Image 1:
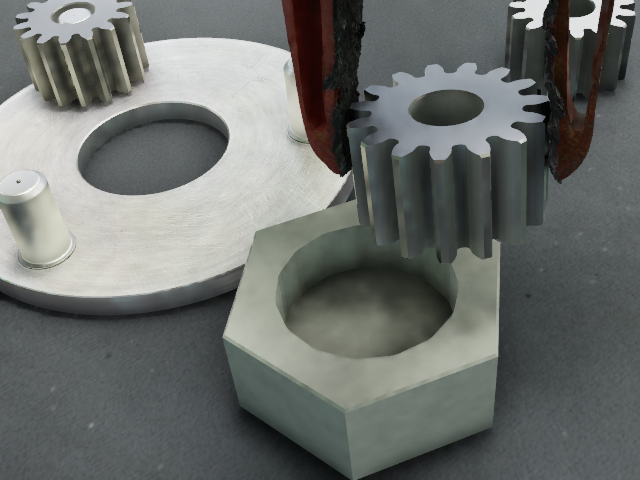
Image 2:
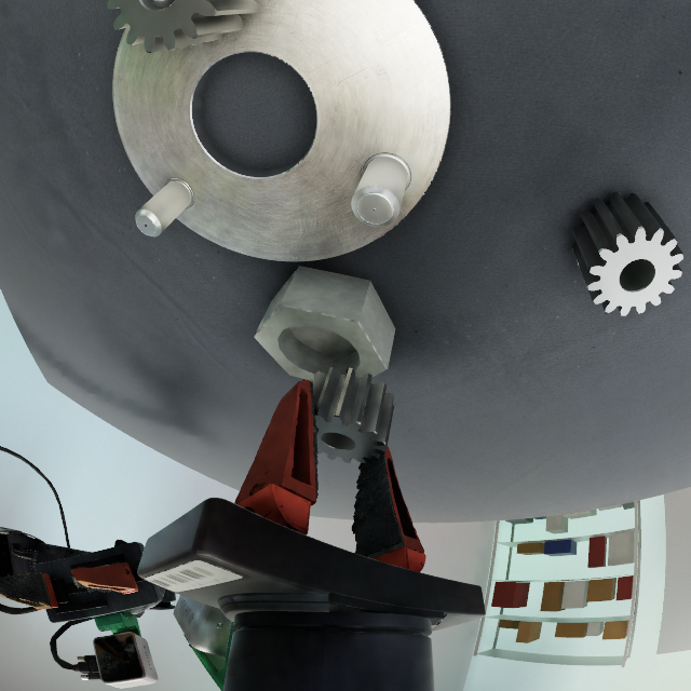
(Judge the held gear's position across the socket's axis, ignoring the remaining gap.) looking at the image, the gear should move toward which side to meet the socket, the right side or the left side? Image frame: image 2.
the left side
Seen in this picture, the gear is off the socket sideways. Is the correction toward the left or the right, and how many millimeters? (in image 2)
Toward the left, 21.5 mm
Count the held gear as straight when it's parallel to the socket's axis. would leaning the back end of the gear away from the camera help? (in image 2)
yes
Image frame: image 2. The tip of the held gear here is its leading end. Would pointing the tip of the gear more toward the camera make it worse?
No
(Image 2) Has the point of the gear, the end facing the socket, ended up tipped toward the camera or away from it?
Away from it
